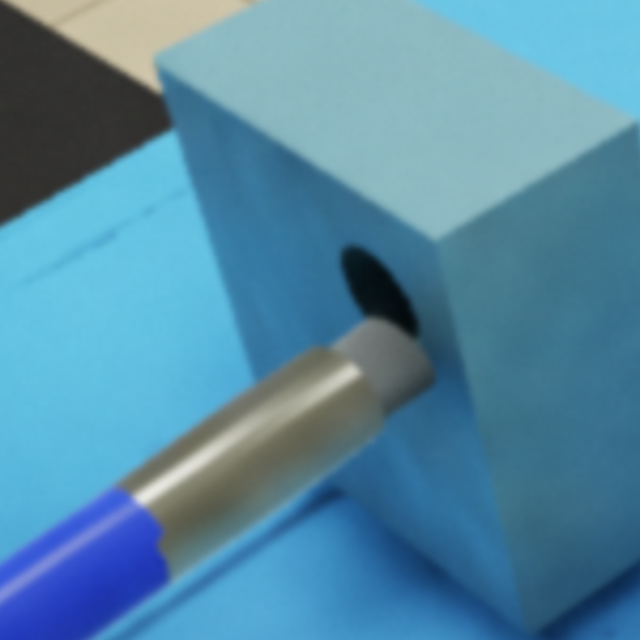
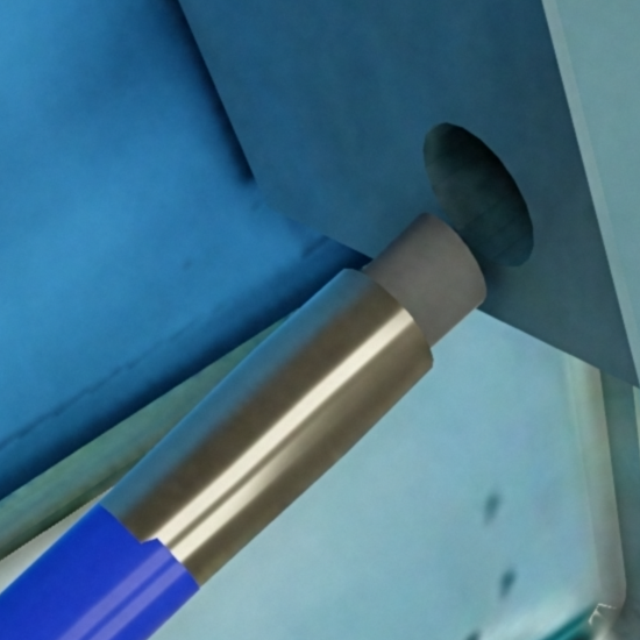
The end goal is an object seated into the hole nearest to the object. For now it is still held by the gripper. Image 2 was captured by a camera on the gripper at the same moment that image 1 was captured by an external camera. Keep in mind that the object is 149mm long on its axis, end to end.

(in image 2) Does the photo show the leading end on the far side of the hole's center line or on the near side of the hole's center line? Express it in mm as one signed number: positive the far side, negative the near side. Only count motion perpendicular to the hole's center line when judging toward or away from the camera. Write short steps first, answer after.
Image 2: leading end at (451, 258), hole at (477, 196)
Image 1: leading end at (399, 353), hole at (380, 299)
Let g be the gap along the axis, d the offset away from image 2's camera, and s the offset downward in image 2
s ≈ 2.2 mm
In image 2 it looks 3.6 mm out along the axis: 0.9 g + 0.44 d - 0.01 s = 3.6
In image 1 it looks 4.5 mm across the axis (down is positive): 1.0 d + 0.02 s = 4.5
Solving: g = 1.8 mm, d = 4.5 mm
Final answer: +4.5

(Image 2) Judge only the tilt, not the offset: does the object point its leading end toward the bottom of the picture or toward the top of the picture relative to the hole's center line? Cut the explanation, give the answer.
up

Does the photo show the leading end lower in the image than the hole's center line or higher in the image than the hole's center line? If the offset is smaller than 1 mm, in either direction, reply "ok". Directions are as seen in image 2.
lower

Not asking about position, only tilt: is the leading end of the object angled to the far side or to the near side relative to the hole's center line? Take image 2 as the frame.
near side
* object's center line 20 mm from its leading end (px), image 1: (212, 485)
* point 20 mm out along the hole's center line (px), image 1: (178, 420)
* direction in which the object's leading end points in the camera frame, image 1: [0.67, -0.55, 0.49]
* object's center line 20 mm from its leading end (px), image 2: (232, 466)
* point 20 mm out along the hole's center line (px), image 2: (227, 382)
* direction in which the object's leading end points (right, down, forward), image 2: [0.73, -0.68, 0.08]
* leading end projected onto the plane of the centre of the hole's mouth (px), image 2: (472, 242)
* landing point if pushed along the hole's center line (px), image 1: (417, 342)
